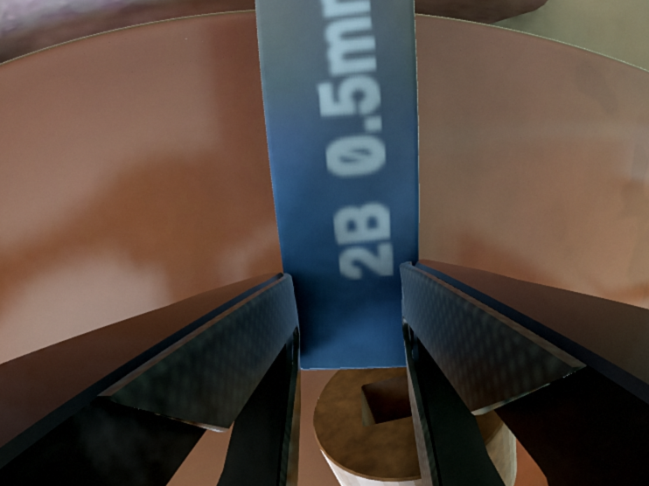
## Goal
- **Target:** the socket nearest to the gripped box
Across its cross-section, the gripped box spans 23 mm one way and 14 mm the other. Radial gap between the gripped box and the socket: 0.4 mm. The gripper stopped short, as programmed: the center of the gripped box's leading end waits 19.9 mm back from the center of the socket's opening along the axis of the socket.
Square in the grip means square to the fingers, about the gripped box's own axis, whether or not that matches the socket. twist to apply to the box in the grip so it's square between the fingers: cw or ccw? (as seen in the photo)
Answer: ccw
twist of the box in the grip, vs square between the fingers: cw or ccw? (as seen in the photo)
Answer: cw
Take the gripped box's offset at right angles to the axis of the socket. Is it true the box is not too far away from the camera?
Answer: Yes
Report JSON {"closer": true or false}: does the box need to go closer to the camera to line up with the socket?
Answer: {"closer": false}
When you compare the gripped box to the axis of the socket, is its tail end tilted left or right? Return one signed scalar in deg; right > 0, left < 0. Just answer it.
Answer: 14
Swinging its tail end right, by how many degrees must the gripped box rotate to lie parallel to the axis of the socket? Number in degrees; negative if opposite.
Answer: -14
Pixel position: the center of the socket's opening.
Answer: (408, 394)
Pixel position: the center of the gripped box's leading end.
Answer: (357, 349)
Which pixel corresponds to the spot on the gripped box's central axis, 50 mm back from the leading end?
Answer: (341, 91)
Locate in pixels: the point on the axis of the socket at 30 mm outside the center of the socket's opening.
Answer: (375, 288)
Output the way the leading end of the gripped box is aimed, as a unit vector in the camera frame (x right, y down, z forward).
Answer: [0.05, 0.85, 0.52]
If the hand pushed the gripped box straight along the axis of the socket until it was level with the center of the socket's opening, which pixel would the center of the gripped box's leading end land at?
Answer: (381, 414)
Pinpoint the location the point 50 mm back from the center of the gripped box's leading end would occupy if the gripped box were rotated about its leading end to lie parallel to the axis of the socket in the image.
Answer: (266, 107)
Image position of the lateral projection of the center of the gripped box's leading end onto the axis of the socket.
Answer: (388, 328)
